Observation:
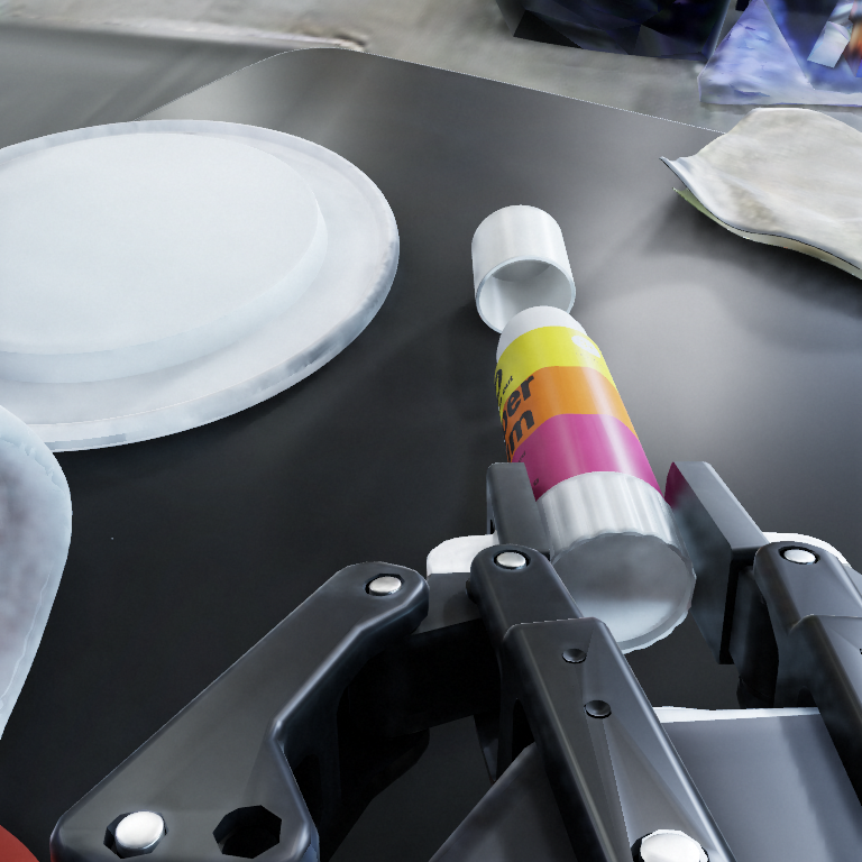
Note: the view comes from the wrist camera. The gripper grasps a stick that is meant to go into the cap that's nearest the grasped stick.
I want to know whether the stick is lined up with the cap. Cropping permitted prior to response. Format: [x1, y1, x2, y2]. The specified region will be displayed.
[240, 140, 770, 670]
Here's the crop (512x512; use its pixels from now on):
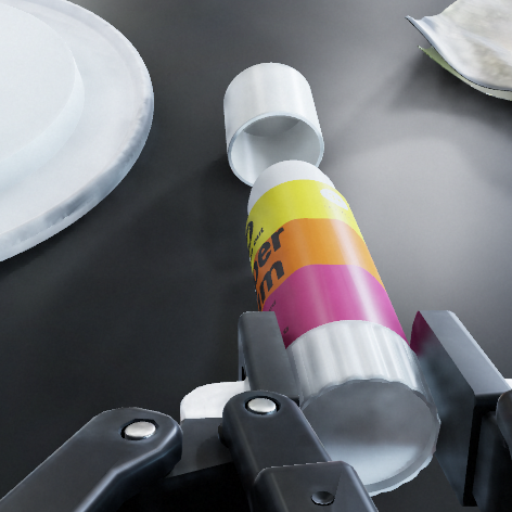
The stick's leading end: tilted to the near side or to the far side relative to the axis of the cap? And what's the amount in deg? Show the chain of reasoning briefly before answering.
If it were straight, the stick would be seen about 40° from end-on
It's seen about 26° from end-on
Its back end leans 40 - 26 = 14° to the near side, so its leading end points to the far side
Answer: 14° to the far side
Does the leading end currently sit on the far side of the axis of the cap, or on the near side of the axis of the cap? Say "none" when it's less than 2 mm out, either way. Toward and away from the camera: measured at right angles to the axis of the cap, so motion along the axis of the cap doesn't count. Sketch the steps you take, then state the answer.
Leading end at [290, 197], cap at [275, 152]
Gap along the axis ≈ 22.8 mm
Pushed straight in, it lands at [282, 151]
Its miss has a component of 0.2 px to the near side
Scale that way ≈ 2.56 px/mm
Offset = 0.2 / 2.56 = 0.1 mm
Answer: none
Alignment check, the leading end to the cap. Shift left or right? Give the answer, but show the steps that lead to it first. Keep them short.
Leading end at [290, 197], cap at [275, 152]
Gap along the axis ≈ 22.8 mm
Pushed straight in, it lands at [282, 151]
Its miss has a component of 6.6 px right
Scale that way ≈ 3.21 px/mm
Offset = 6.6 / 3.21 = 2.1 mm
Answer: left
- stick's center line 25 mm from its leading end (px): [301, 236]
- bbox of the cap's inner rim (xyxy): [231, 115, 320, 187]
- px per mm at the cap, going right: 3.2
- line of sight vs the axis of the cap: 37°
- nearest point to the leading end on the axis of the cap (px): [283, 198]
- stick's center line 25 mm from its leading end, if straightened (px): [300, 255]
